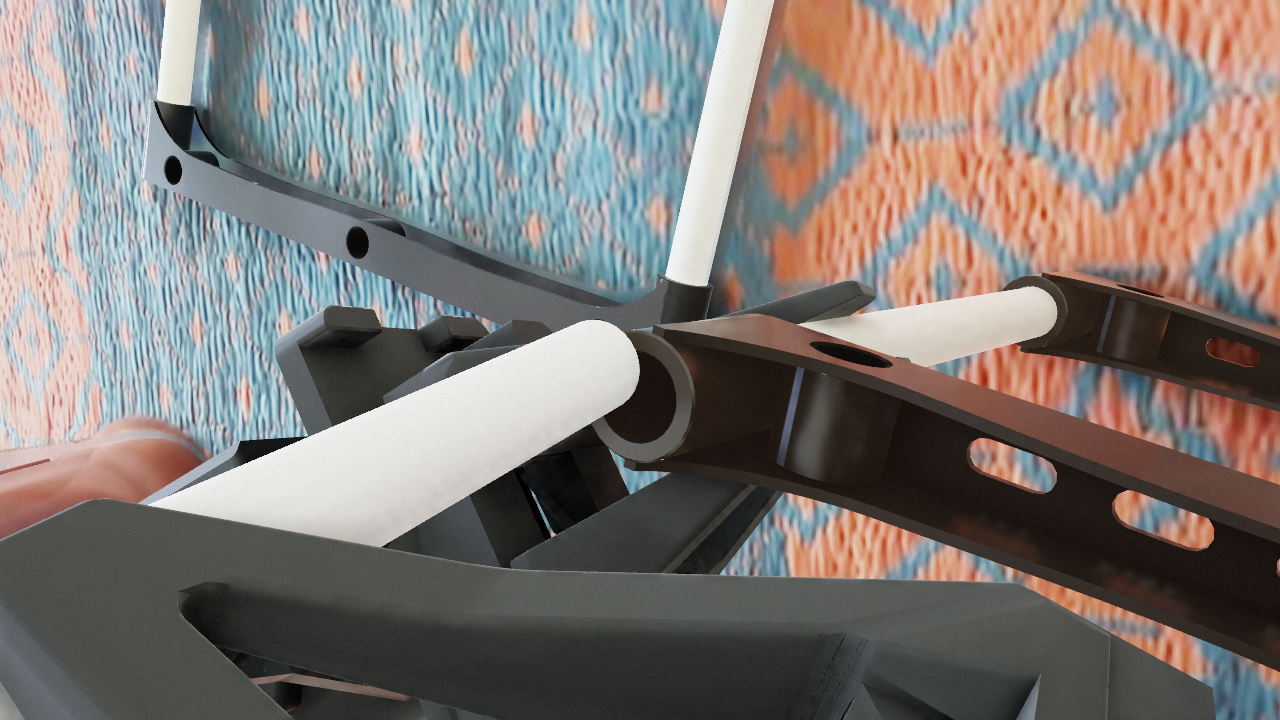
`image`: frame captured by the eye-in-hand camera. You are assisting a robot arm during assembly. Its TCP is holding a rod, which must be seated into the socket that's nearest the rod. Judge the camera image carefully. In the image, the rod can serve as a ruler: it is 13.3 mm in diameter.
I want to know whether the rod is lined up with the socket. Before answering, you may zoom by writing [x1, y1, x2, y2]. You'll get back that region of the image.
[270, 70, 740, 540]
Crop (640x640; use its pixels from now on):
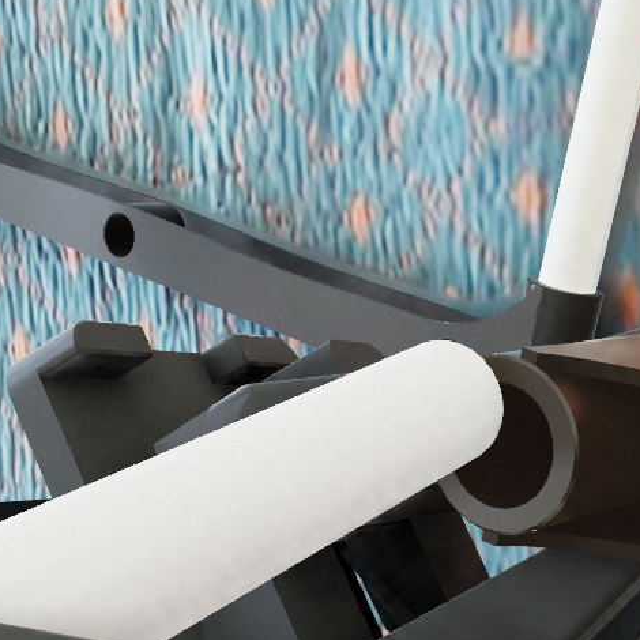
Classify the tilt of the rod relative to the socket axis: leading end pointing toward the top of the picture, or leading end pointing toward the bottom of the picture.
Up
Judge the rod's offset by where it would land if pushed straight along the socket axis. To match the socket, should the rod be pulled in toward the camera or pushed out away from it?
Pulled in
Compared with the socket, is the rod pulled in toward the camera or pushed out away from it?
Pushed out
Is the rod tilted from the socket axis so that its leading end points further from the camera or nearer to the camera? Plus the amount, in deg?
Further, 8.6°
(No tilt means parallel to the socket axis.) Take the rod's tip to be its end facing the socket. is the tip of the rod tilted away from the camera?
yes
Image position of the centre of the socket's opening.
[499, 445]
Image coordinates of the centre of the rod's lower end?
[445, 402]
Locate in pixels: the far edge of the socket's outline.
[449, 454]
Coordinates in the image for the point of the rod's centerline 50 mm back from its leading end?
[175, 538]
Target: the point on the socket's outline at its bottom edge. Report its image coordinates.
[511, 508]
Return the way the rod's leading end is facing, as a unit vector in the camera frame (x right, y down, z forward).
[0.40, -0.21, 0.89]
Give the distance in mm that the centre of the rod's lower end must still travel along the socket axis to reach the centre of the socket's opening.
3.3 mm
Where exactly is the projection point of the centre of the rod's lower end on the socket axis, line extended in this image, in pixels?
[481, 449]
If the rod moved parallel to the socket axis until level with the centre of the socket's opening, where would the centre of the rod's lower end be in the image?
[463, 399]
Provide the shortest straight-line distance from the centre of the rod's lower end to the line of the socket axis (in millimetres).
6.6 mm
